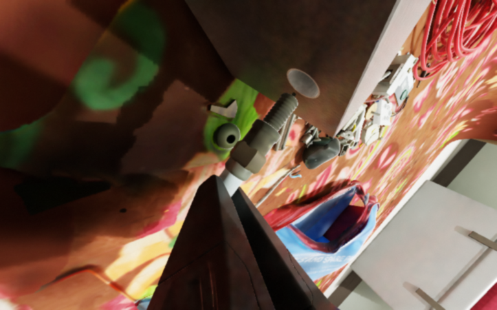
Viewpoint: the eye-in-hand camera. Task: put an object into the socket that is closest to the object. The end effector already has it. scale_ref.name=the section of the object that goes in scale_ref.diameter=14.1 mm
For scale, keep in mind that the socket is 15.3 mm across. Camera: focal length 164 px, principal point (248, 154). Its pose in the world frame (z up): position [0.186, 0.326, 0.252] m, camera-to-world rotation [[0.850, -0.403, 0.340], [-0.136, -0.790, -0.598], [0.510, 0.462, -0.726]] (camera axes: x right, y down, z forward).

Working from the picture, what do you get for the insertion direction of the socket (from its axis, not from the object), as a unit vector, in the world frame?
[0.84, 0.55, 0.00]

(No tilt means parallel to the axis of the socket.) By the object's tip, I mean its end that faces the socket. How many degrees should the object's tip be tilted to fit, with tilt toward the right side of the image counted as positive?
3°

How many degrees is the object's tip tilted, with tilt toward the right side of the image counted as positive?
-3°

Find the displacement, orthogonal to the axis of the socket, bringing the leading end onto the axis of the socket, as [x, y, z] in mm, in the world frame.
[-1.9, 3.0, 4.2]

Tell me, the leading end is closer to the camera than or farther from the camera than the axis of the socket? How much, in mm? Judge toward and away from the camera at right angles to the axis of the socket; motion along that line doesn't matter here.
farther, 5.5 mm

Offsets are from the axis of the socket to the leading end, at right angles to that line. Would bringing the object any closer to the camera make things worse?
No

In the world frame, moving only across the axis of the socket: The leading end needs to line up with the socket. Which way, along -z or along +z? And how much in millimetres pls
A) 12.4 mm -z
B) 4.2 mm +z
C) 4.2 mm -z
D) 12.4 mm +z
B
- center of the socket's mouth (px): (302, 84)
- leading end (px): (294, 93)
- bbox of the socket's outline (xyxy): [288, 70, 318, 97]
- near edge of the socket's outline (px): (308, 76)
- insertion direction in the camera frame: [0.64, -0.77, -0.04]
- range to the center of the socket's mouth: 8.0 cm
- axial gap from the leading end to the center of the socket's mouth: 2.8 mm
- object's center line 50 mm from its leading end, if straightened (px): (226, 175)
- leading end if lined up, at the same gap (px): (298, 89)
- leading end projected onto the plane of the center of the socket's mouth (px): (298, 88)
